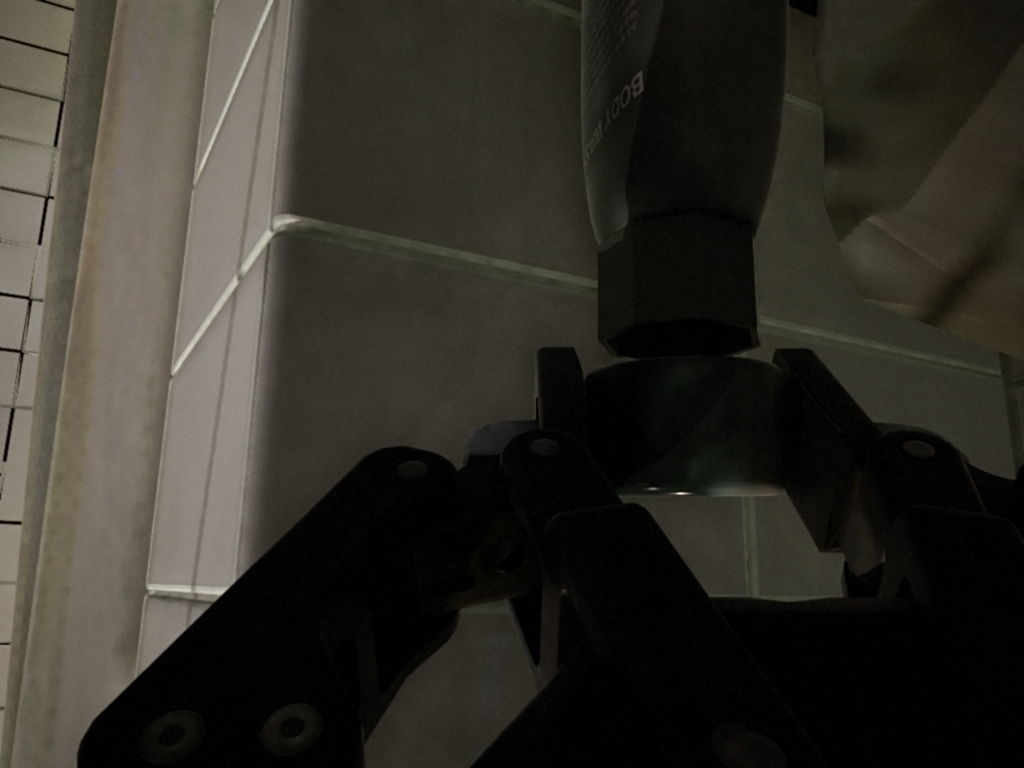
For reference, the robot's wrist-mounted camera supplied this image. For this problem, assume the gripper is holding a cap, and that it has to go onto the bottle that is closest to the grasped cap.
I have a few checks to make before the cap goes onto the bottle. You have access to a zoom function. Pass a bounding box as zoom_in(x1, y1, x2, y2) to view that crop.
zoom_in(470, 190, 840, 560)
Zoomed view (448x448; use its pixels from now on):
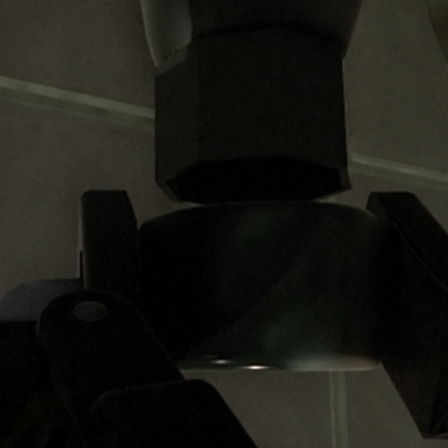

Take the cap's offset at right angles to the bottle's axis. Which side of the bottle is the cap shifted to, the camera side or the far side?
The camera side, 5.5 mm.

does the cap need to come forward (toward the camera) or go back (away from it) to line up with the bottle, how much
back, 5.5 mm

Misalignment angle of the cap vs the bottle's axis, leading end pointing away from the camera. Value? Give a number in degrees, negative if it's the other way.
-7

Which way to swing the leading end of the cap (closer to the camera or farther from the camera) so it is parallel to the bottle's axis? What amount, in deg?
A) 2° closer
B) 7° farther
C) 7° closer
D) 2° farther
B

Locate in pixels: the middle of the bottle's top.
(255, 185)

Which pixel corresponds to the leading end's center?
(255, 216)

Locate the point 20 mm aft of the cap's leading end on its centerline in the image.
(259, 348)

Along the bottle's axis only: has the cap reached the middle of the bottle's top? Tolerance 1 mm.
no

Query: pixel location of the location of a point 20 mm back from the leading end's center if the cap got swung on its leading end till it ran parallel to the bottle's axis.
(260, 347)

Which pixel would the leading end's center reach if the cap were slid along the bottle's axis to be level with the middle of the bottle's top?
(254, 175)

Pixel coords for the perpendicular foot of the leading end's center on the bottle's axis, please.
(256, 225)
